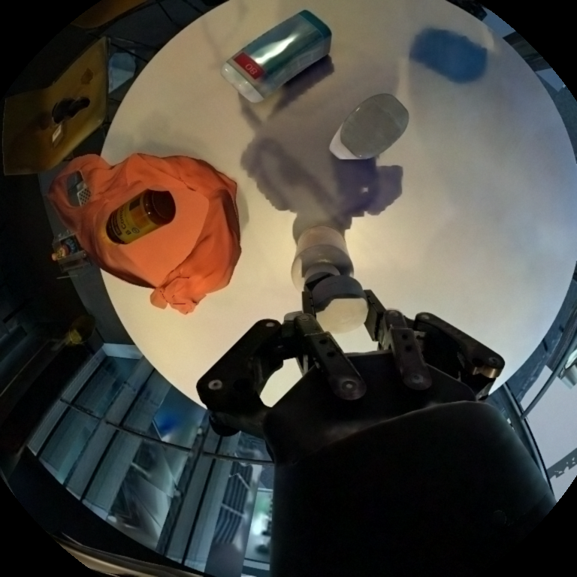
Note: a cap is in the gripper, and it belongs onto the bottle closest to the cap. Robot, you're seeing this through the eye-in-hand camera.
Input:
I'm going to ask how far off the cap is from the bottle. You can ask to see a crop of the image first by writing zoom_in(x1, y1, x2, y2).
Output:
zoom_in(290, 220, 410, 340)
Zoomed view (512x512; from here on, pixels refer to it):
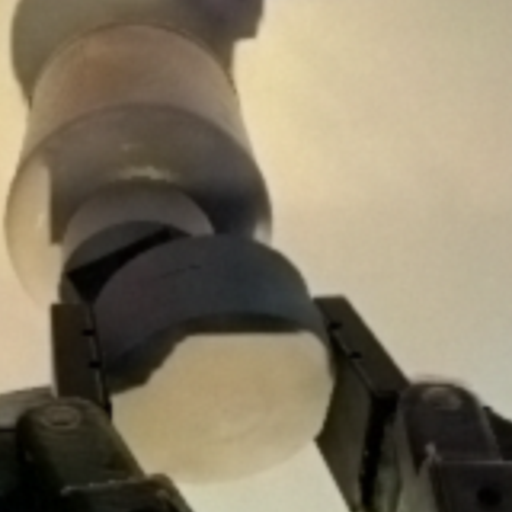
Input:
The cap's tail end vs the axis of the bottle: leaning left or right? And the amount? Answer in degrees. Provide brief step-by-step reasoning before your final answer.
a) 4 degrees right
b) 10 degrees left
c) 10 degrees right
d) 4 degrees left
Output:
Leading end at [201, 325]
10 mm back along its center line: [210, 366]
If it were straight, that would be at [205, 358]
The difference has a component of 4.5 px right
At about 6.16 px/mm, that's 4.5 / 6.16 = 0.7 mm
Its tail end leans asin(0.7 / 10) = 4° that way, so its leading end points left
So: a
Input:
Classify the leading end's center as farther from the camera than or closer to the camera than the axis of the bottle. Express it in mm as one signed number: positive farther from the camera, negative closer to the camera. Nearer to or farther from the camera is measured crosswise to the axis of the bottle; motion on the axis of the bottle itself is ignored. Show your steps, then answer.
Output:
Leading end at [201, 325], bottle at [140, 294]
Gap along the axis ≈ 19.0 mm
Pushed straight on, it lands at [194, 269]
Its miss has a component of 20.9 px closer to the camera
Scale that way ≈ 4.64 px/mm
Offset = 20.9 / 4.64 = 4.5 mm
So: -4.5
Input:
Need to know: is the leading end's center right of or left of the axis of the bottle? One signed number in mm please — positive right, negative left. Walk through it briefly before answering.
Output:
Leading end at [201, 325], bottle at [140, 294]
Gap along the axis ≈ 19.0 mm
Pushed straight on, it lands at [194, 269]
Its miss has a component of 55.5 px right
Scale that way ≈ 5.35 px/mm
Offset = 55.5 / 5.35 = 10.4 mm
So: 10.4
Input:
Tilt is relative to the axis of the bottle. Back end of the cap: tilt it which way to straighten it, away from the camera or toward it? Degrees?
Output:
Toward the camera, 10°
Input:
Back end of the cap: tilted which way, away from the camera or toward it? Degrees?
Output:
Away from the camera, 10°
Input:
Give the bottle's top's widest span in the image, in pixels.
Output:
166 px
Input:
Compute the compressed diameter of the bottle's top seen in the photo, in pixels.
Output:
142 px
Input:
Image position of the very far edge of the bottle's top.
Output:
[146, 363]
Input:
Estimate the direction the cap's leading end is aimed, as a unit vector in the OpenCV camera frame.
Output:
[0.01, -0.64, 0.77]
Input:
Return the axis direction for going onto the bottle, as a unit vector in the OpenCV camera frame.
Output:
[0.11, -0.51, 0.85]
